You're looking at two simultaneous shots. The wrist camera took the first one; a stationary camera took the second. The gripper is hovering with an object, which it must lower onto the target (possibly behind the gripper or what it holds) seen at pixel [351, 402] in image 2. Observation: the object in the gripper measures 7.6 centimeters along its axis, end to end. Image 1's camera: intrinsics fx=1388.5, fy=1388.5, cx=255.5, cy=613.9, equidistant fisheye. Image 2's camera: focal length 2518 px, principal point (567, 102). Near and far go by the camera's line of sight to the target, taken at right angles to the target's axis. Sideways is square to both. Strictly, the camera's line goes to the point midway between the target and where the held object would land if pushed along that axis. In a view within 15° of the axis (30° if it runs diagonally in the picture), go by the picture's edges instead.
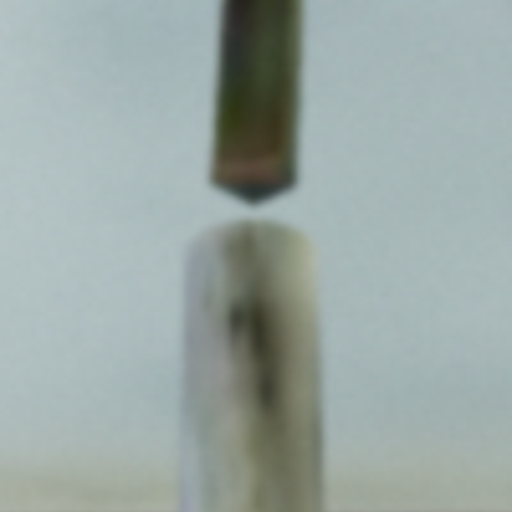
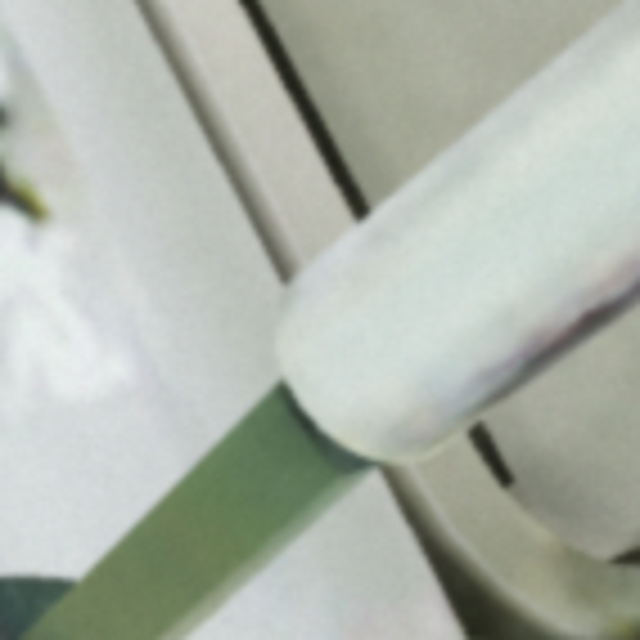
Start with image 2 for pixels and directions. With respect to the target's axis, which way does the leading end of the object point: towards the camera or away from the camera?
Towards

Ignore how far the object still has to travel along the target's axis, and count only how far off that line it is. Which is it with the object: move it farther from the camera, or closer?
Move it farther from the camera, 2.5 mm.
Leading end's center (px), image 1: (251, 256)
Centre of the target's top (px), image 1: (254, 184)
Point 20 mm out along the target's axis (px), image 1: (251, 380)
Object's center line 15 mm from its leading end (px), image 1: (251, 399)
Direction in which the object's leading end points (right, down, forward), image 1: [0.00, -0.96, 0.29]
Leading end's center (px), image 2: (369, 360)
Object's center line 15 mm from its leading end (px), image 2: (536, 231)
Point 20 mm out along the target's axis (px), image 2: (545, 237)
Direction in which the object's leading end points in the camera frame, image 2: [-0.62, 0.51, 0.60]
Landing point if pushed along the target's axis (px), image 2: (312, 409)
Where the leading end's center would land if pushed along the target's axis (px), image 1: (252, 198)

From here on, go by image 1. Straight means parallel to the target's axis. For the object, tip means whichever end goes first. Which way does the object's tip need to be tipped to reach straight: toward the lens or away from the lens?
Toward the lens, by 4°.
